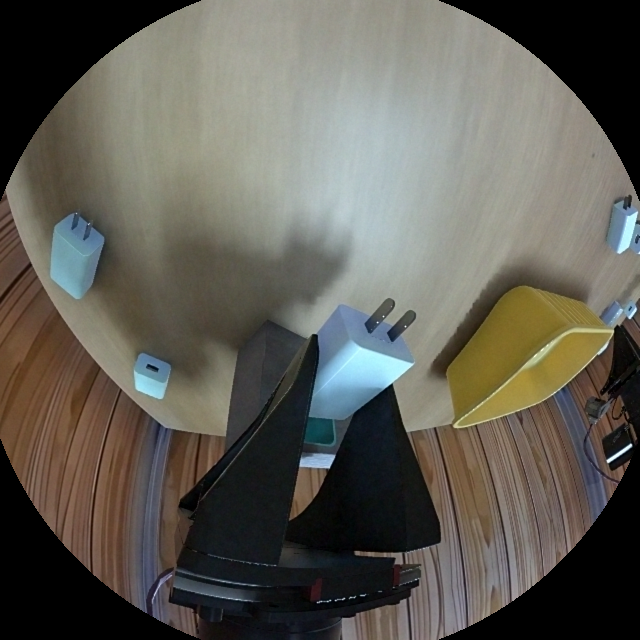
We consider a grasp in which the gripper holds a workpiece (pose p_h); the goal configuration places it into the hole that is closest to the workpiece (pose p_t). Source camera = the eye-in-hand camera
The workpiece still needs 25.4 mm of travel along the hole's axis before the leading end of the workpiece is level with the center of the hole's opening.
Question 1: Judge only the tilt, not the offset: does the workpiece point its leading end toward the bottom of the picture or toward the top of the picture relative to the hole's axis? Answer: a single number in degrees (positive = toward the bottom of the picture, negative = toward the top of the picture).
10

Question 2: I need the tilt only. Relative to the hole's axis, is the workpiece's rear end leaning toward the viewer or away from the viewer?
toward

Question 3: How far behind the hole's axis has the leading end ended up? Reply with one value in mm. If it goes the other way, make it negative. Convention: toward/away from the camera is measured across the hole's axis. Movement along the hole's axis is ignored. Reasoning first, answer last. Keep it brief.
Leading end at [315, 397], hole at [307, 419]
Gap along the axis ≈ 25.4 mm
Pushed straight in, it lands at [286, 412]
Its miss has a component of 16.4 px toward the viewer
Scale that way ≈ 1.27 px/mm
Offset = 16.4 / 1.27 = 12.9 mm
Answer: -12.9

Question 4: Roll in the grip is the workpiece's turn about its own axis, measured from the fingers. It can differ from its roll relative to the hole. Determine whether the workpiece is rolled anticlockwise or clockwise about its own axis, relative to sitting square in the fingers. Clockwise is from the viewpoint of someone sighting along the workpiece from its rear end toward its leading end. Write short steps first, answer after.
Across its leading end, its midline runs from [311, 378] to [319, 418]
Square in the fingers, that would run from [316, 380] to [314, 417]
So it's rolled about 14° anticlockwise
Answer: anticlockwise

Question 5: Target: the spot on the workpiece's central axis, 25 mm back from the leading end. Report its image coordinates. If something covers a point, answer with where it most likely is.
[345, 369]

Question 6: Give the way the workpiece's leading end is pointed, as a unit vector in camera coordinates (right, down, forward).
[-0.53, 0.69, 0.50]

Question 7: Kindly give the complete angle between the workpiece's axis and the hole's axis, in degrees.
11°
